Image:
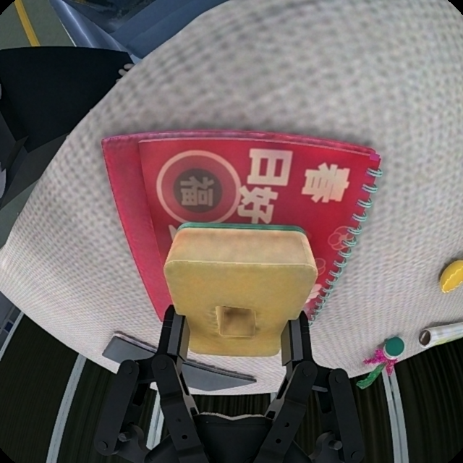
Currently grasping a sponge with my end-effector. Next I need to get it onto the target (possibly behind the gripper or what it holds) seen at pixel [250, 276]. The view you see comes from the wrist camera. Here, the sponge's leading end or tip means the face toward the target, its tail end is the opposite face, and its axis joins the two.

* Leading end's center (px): (237, 290)
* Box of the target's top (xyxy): [132, 140, 382, 334]
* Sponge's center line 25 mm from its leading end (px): (236, 322)
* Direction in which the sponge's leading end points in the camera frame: [0.04, -0.62, 0.78]
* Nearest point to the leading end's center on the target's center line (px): (249, 299)
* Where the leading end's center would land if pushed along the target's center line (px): (238, 266)
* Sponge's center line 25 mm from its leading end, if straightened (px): (235, 322)

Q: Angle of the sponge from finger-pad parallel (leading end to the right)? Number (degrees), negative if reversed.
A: 0

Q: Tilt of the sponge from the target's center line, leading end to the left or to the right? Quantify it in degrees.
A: Left, 1°

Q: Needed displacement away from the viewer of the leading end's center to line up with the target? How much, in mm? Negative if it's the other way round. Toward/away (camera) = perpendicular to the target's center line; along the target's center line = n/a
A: +11

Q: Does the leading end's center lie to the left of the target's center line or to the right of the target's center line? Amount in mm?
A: Left, 9 mm

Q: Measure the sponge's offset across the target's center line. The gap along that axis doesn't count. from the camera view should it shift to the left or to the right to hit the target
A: to the right

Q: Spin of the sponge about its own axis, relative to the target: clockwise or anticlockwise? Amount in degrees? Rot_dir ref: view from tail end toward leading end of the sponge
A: 0°
